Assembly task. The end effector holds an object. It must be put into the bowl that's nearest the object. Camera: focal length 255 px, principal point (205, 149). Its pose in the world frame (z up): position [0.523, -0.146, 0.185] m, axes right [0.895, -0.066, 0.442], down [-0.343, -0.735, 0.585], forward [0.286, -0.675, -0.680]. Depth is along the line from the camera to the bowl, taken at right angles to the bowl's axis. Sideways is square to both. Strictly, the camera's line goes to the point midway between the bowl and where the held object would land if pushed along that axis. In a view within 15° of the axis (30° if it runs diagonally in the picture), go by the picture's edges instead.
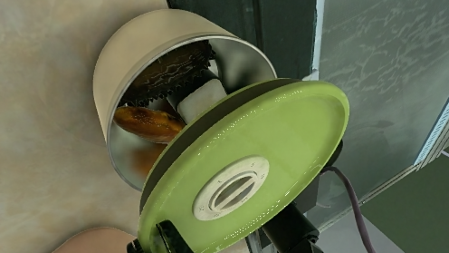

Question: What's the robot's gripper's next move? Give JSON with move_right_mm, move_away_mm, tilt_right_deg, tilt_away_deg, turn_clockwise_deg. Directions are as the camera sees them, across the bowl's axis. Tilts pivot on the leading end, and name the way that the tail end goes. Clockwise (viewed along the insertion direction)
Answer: {"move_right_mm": -1.3, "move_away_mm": -0.4, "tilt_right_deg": 0, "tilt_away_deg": -9, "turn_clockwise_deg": 0}
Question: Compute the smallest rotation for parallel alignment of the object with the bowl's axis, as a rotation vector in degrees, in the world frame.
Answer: [-8, -4, 0]
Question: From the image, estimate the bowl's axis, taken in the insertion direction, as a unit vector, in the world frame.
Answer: [0.00, 0.00, -1.00]
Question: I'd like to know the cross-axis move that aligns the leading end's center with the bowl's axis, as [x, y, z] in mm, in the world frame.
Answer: [-1.3, -0.2, 0.0]
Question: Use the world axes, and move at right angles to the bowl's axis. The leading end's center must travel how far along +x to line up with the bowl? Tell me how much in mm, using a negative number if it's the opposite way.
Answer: -1
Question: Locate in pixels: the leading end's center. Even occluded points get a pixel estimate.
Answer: (236, 169)
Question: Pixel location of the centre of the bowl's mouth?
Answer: (202, 131)
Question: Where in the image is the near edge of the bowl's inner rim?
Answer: (147, 64)
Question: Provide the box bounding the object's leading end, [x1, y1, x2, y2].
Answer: [139, 77, 316, 234]
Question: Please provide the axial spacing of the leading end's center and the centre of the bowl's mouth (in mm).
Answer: 38 mm
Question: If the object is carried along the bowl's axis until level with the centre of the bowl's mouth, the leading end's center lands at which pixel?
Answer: (204, 130)
